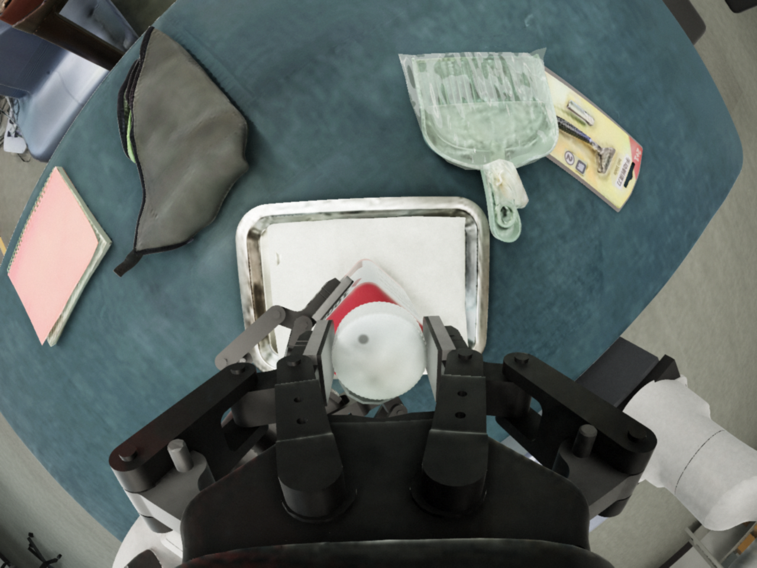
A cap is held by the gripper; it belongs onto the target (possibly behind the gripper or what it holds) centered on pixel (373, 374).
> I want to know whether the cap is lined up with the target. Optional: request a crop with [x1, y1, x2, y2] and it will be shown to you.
[270, 210, 520, 460]
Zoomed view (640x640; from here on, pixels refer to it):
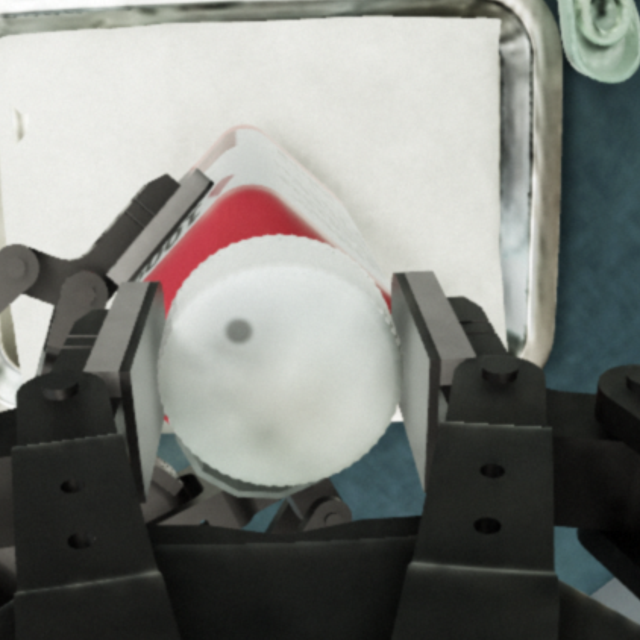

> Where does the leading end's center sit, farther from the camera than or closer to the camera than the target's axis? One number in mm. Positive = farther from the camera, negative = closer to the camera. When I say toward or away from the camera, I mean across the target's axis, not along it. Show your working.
Leading end at (278, 342), target at (264, 421)
Gap along the axis ≈ 5.5 mm
Pushed straight on, it lands at (277, 332)
Its miss has a component of 88.6 px closer to the camera
Scale that way ≈ 4.83 px/mm
Offset = 88.6 / 4.83 = 18.3 mm
So: -18.3
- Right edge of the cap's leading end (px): (391, 333)
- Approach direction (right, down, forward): [-0.04, -0.20, 0.98]
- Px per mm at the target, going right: 5.2
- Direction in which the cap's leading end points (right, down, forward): [-0.03, -0.21, 0.98]
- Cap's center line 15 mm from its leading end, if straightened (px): (282, 375)
